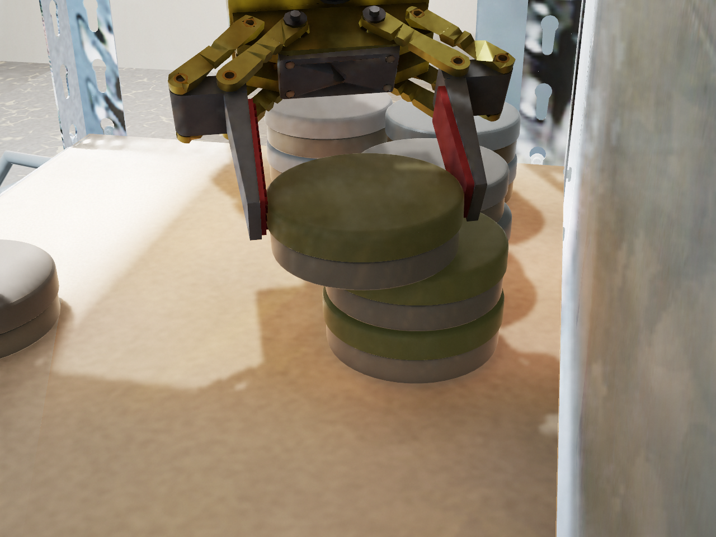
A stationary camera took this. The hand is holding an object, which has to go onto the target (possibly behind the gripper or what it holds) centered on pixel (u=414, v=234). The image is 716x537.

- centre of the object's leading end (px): x=365, y=244
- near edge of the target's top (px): x=416, y=278
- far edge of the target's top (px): x=412, y=197
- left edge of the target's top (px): x=321, y=233
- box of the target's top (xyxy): [322, 197, 508, 277]
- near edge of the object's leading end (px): x=362, y=292
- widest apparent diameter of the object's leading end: 186 px
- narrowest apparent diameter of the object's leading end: 87 px
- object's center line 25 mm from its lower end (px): x=364, y=188
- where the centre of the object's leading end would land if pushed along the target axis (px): x=365, y=247
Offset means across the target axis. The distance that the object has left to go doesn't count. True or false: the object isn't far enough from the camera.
True
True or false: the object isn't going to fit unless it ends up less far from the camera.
False
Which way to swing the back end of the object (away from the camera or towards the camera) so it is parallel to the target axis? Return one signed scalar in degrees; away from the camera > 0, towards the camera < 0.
1
